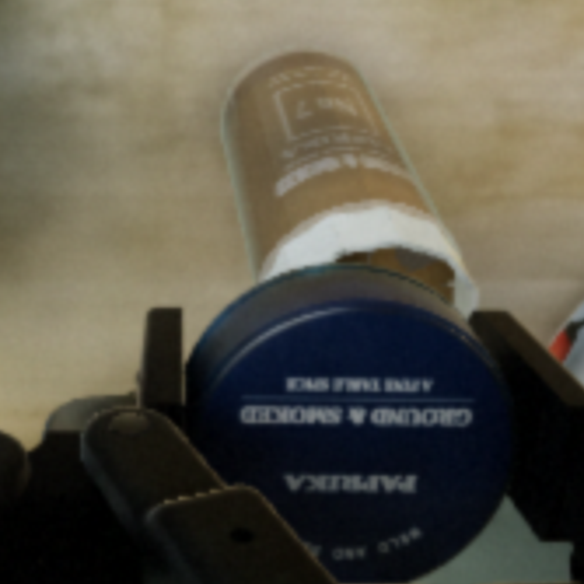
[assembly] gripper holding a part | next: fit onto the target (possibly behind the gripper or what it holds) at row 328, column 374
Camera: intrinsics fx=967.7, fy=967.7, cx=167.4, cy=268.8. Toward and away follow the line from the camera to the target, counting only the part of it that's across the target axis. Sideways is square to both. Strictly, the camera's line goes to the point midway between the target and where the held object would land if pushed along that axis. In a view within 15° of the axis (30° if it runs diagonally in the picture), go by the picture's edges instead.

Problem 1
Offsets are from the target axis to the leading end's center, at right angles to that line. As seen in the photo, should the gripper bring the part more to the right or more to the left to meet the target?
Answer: It should bring it more to the right.
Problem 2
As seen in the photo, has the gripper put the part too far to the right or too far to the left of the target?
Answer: It has put it too far to the left.
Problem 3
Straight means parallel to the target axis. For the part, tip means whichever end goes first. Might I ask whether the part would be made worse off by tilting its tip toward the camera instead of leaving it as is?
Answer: No
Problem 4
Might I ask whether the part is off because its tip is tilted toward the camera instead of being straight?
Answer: No
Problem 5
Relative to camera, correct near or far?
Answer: Far
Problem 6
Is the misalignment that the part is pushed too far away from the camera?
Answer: No
